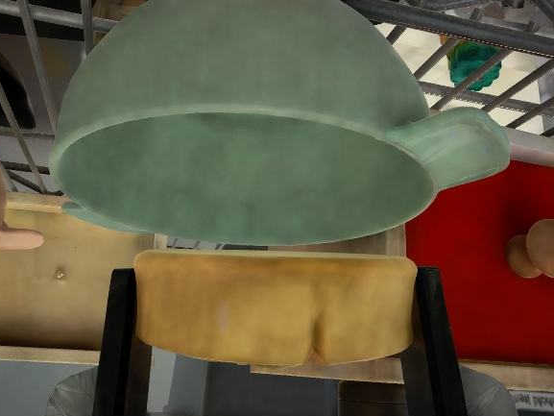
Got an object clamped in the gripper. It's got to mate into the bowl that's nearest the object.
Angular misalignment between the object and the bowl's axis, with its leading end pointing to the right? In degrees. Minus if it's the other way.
-1
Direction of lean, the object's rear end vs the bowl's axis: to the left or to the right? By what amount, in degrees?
right, 1 degree
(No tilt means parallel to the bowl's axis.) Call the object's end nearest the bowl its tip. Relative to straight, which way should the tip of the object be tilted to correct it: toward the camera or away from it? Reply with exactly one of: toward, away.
away
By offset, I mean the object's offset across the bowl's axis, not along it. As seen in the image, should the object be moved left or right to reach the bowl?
Left
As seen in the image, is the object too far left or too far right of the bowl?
Too far right
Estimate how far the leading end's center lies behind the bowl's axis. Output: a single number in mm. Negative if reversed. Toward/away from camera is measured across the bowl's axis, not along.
-22
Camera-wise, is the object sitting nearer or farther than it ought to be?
nearer
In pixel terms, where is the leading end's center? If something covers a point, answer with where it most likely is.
[273, 252]
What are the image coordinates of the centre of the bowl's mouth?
[242, 199]
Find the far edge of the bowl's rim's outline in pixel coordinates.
[244, 242]
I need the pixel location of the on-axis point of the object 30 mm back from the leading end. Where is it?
[271, 364]
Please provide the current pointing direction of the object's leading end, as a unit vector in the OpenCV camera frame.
[0.03, -1.00, 0.02]
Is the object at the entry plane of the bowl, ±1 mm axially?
no
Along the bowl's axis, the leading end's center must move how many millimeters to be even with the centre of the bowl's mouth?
22 mm
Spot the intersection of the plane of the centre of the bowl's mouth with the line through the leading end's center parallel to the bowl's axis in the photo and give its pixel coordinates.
[276, 175]
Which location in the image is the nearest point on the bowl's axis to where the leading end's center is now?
[238, 266]
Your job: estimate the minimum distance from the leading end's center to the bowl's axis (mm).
24 mm
